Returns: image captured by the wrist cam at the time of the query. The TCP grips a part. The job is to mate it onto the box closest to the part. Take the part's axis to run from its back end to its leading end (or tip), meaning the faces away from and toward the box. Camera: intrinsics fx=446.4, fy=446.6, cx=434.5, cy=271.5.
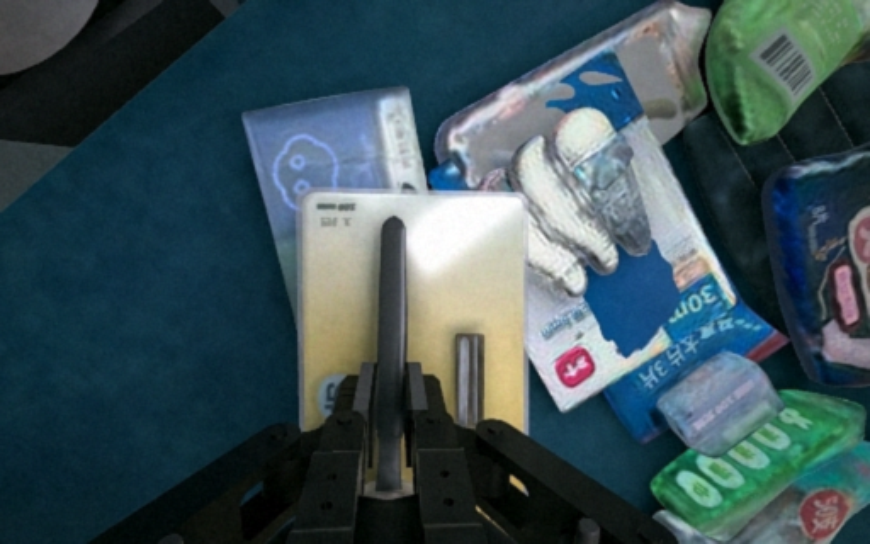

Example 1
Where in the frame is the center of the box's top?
(385, 376)

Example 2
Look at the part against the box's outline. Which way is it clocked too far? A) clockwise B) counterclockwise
A

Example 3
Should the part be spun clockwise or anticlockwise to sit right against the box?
anticlockwise

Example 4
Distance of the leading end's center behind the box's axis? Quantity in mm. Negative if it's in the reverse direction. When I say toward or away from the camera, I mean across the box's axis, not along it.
-1.1

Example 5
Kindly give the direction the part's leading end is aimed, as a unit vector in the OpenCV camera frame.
[-0.09, 0.01, 1.00]

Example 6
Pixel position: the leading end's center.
(414, 413)

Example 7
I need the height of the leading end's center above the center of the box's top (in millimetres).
41.6 mm

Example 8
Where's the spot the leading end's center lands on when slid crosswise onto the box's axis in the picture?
(385, 418)

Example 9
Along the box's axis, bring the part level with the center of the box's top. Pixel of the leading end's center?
(409, 372)

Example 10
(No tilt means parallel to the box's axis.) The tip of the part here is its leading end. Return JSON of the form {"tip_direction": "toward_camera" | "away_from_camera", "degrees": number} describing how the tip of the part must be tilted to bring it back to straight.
{"tip_direction": "toward_camera", "degrees": 11.8}

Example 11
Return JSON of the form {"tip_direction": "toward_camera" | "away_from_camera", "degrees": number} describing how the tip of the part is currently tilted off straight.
{"tip_direction": "away_from_camera", "degrees": 11.8}

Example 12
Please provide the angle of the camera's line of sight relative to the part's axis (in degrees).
17.4 degrees

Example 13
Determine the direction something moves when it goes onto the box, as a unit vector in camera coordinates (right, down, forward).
[-0.11, -0.20, 0.97]
